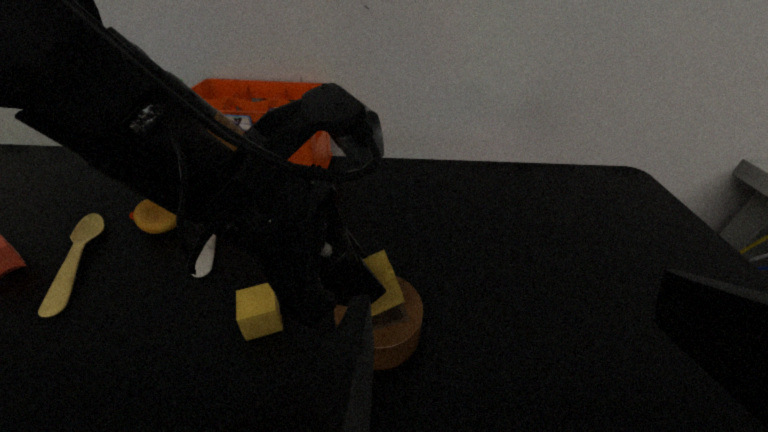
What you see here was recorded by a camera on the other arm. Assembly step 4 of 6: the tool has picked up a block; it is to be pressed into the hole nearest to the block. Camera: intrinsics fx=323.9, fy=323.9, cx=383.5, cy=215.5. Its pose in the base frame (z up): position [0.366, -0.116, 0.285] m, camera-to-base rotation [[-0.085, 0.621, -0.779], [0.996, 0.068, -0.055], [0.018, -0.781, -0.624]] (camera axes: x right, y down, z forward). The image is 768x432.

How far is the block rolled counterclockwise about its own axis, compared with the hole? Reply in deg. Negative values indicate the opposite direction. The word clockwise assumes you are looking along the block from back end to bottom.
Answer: 2
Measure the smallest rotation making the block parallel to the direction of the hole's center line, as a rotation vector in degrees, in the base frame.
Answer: [-14, -1, 0]
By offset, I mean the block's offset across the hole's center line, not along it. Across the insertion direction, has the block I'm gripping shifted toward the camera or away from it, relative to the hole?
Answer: It has shifted toward the camera.
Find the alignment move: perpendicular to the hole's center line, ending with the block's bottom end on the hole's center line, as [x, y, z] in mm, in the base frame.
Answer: [-1.8, -1.4, 0.0]
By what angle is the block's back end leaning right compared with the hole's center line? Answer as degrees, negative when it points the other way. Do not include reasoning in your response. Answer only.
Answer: -14
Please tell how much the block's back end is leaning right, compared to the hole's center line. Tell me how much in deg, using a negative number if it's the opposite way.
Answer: -14
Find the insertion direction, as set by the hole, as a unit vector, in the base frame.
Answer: [0.00, 0.00, -1.00]
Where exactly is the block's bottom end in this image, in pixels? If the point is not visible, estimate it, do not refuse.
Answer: (380, 295)
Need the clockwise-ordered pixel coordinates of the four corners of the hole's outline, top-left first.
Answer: (353, 295), (391, 286), (404, 317), (364, 328)
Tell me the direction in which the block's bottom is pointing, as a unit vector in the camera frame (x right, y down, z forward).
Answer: [0.23, 0.76, 0.61]
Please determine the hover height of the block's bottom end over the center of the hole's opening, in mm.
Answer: 17.5 mm
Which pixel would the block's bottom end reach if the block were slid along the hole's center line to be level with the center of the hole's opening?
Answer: (380, 308)
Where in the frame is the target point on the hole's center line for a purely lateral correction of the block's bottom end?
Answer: (378, 294)
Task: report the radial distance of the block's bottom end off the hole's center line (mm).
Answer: 2.3 mm
